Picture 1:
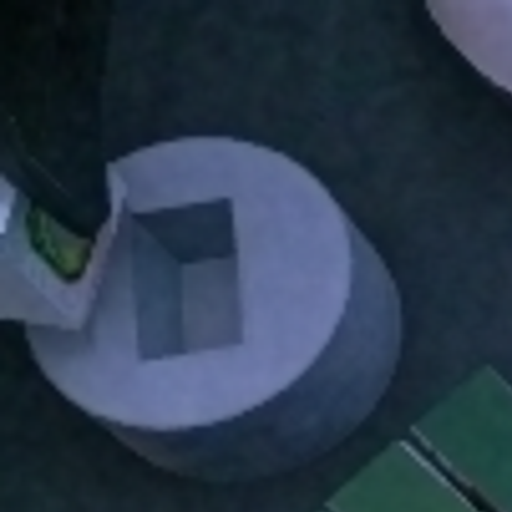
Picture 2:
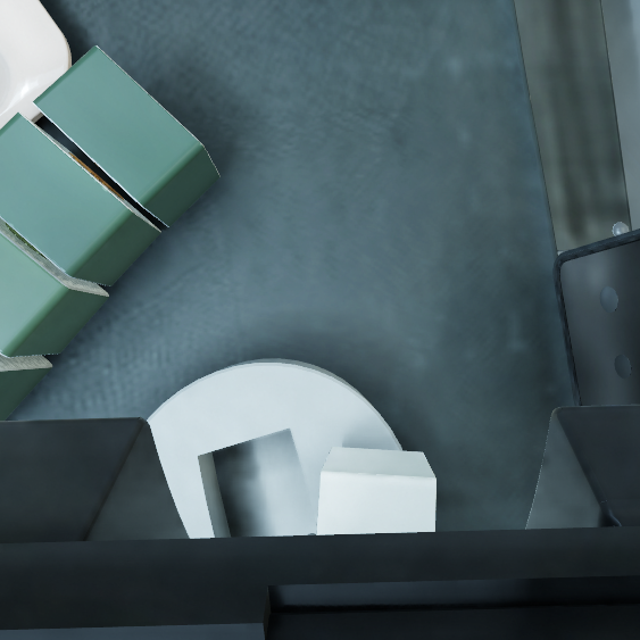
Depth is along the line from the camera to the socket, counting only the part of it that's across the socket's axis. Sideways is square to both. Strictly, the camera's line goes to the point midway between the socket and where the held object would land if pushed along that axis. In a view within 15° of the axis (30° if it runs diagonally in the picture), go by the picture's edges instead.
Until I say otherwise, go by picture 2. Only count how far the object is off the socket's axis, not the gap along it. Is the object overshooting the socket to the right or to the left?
right
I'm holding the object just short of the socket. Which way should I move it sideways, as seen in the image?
Left.
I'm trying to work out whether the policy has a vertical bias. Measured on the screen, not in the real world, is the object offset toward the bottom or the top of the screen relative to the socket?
Bottom
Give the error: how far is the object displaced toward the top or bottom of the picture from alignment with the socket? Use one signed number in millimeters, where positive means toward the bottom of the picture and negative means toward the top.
+0.9 mm
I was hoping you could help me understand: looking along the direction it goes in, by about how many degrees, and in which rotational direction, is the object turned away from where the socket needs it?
19.0° clockwise
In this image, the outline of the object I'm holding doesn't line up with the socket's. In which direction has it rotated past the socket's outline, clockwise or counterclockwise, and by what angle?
Clockwise, 19.0°.
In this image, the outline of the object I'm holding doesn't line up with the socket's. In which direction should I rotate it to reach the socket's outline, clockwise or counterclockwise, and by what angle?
Counterclockwise, 19.0°.
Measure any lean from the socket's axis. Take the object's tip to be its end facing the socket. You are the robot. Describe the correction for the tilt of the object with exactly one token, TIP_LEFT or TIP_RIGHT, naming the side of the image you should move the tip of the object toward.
TIP_LEFT
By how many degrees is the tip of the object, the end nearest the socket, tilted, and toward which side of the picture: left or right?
5.3° to the right
